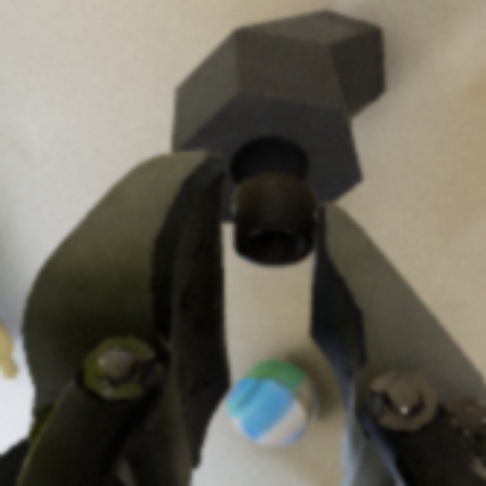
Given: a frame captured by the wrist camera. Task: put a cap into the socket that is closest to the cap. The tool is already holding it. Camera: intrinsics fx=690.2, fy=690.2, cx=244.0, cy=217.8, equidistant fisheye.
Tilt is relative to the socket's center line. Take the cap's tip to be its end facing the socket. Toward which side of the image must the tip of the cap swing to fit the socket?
Left
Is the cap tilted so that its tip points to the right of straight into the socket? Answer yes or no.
yes
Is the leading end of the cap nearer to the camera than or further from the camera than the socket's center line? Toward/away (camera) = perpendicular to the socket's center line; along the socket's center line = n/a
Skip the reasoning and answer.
Nearer
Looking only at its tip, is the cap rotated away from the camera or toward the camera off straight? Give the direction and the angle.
Toward the camera, 7°
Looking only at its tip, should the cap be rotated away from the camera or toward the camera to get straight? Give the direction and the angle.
Away from the camera, 7°
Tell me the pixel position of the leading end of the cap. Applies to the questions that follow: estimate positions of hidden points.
x=274, y=199
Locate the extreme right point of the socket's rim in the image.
x=309, y=164
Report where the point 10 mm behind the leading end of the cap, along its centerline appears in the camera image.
x=273, y=241
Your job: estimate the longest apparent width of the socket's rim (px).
80
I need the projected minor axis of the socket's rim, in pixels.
59
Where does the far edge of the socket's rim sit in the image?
x=272, y=197
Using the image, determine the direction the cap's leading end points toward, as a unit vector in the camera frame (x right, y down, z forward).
[0.05, -0.80, 0.60]
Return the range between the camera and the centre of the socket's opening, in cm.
14.7 cm
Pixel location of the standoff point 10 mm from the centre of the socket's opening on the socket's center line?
x=272, y=200
